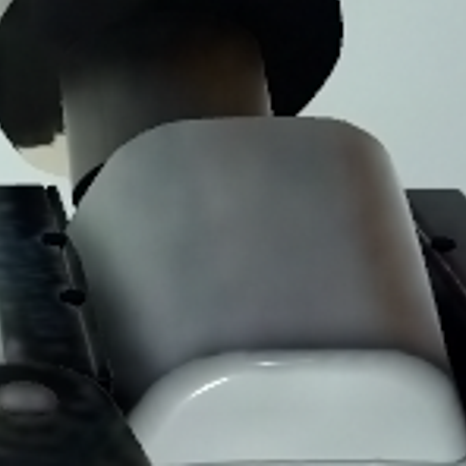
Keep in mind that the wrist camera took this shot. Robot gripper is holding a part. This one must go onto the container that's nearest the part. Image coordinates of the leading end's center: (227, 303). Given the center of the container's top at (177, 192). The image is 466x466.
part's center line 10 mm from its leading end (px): (248, 401)
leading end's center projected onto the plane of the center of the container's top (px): (213, 219)
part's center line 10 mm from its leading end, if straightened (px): (244, 417)

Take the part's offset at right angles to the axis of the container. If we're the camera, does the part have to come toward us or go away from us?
toward us

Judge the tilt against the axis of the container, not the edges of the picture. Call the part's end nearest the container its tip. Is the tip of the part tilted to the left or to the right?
The tip is tilted to the left.

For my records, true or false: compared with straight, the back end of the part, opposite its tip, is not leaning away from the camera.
True

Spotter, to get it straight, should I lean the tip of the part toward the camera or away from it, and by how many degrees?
Toward the camera, 16°

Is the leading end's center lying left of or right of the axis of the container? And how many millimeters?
2.8 mm right
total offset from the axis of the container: 6.7 mm
